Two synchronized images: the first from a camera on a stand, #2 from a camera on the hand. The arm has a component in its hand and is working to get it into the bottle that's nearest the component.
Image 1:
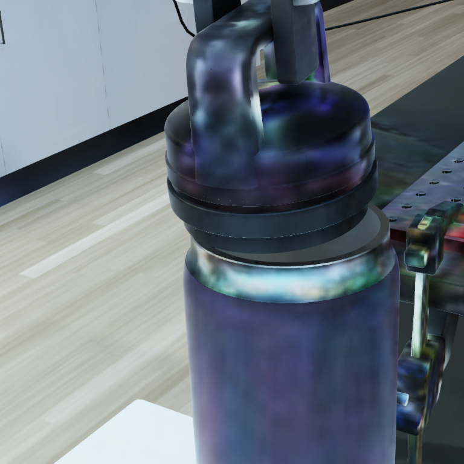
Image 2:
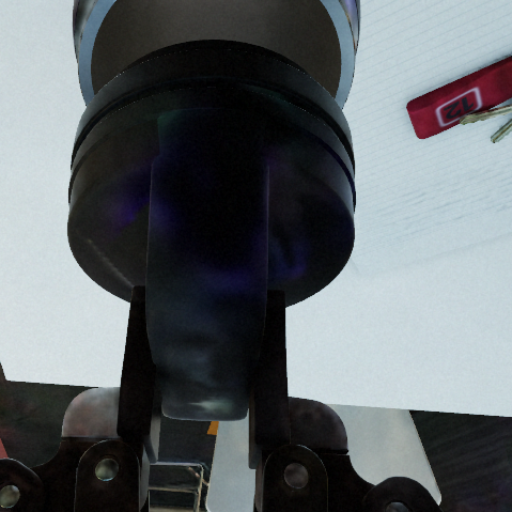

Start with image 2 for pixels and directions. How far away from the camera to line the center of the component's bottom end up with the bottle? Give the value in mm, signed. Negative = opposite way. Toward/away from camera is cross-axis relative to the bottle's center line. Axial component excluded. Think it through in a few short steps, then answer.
Image 2: leading end at (212, 145), bottle at (214, 85)
Image 1: leading end at (274, 207), bottle at (289, 223)
Let g be the gap along the axis, d the offset away from image 2's camera, and s the offset to the right in image 2
s ≈ -0.8 mm
In image 2 it looks 16.4 mm out along the axis: 0.57 g + 0.82 d = 16.4
In image 1 it looks 6.2 mm out along the axis: 0.92 g - 0.36 d - 0.15 s = 6.2
Solving: g = 11.3 mm, d = 12.1 mm
Answer: -12.1
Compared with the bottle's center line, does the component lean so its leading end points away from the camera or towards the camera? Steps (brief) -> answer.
Leading end at (212, 145)
50 mm back along its center line: (207, 294)
If it were straight, that would be at (212, 284)
The difference has a component of 11.7 px away from the camera
At about 2.41 px/mm, that's 11.7 / 2.41 = 4.9 mm
Its tail end leans asin(4.9 / 50) = 6° that way, so its leading end points towards the camera
Answer: towards
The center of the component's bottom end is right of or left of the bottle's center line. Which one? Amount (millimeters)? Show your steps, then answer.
Leading end at (212, 145), bottle at (214, 85)
Gap along the axis ≈ 11.4 mm
Pushed straight in, it lands at (212, 120)
Its miss has a component of 2.6 px left
Scale that way ≈ 3.42 px/mm
Offset = 2.6 / 3.42 = 0.8 mm
Answer: left, 0.8 mm
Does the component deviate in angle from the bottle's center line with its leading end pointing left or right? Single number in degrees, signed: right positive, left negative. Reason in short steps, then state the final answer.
Leading end at (212, 145)
50 mm back along its center line: (207, 294)
If it were straight, that would be at (212, 284)
The difference has a component of 4.7 px left
At about 4.09 px/mm, that's 4.7 / 4.09 = 1.1 mm
Its tail end leans asin(1.1 / 50) = 1° that way, so its leading end points right
Answer: 1
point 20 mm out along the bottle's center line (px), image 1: (288, 175)
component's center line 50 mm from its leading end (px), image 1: (262, 80)
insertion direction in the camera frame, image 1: [0.05, 0.92, 0.40]
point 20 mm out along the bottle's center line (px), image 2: (214, 131)
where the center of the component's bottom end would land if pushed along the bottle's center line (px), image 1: (275, 235)
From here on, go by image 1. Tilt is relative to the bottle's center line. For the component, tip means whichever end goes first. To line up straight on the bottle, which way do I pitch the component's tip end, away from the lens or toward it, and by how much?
Toward the lens, 5°
